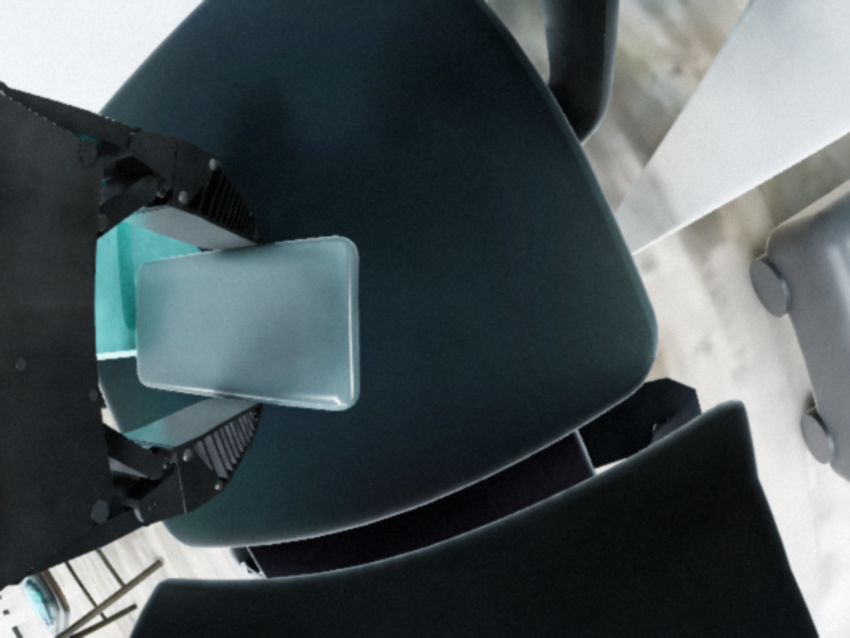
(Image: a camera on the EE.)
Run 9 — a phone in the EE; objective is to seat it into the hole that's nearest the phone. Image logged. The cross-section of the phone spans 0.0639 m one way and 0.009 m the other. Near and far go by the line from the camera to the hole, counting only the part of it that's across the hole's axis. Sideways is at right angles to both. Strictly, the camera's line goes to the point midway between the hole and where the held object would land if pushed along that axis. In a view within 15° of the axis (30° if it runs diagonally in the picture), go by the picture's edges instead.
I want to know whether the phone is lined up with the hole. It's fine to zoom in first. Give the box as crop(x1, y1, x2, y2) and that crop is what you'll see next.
crop(0, 150, 410, 560)
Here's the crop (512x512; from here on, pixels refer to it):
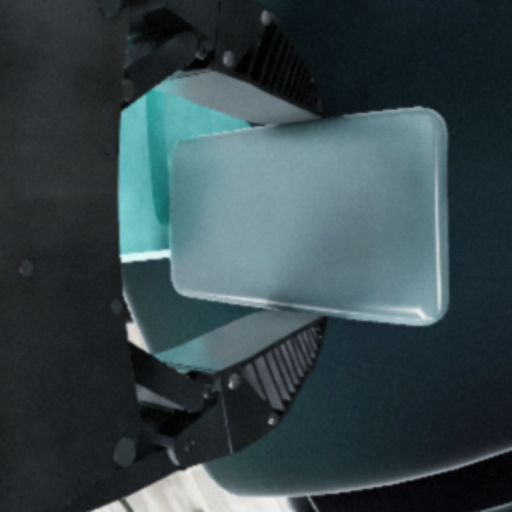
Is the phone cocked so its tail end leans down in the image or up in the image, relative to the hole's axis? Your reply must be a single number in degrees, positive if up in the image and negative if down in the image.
-10.9
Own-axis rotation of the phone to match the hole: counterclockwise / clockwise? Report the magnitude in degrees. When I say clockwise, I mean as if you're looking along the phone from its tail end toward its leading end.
Counterclockwise, 1.3°
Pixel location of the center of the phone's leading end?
(173, 217)
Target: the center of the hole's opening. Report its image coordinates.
(157, 151)
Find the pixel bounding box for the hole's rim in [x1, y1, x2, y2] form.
[145, 81, 172, 224]
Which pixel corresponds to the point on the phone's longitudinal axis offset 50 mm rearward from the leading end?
(249, 217)
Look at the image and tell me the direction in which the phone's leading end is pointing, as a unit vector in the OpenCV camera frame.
[-0.96, 0.01, 0.28]
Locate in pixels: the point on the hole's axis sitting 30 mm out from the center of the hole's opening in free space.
(195, 130)
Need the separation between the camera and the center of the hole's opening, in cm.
25.2 cm
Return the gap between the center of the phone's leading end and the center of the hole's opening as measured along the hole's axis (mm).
7.7 mm
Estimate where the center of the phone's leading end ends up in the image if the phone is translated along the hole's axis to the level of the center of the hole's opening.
(164, 220)
